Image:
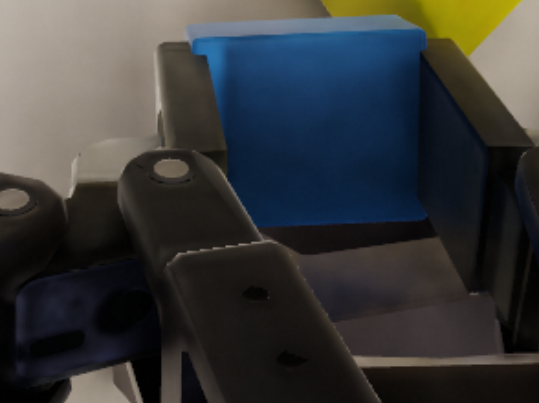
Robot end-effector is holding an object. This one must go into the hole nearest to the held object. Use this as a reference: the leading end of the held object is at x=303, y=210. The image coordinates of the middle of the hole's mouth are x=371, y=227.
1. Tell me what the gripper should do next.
Tilt the object's back end 4° to the far side, pivoting on its leading end. Roll it 19° counterclockwise, as seen from its back end. Shift the object 11.1 mm right and 24.8 mm to the far side. Then guide it straight in.
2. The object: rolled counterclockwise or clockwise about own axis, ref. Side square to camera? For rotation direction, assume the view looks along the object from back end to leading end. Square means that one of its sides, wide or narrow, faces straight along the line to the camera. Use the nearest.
counterclockwise
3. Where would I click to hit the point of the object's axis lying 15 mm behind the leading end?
x=301, y=117
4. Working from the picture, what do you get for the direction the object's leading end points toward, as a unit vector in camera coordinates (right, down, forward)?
[0.04, 0.99, 0.12]
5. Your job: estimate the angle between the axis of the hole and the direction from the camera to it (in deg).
74
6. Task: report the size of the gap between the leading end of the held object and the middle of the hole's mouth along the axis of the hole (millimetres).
9.4
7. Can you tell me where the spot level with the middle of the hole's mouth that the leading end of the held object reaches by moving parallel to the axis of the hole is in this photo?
x=304, y=268
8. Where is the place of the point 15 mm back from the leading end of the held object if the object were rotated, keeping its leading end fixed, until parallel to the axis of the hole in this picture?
x=302, y=115
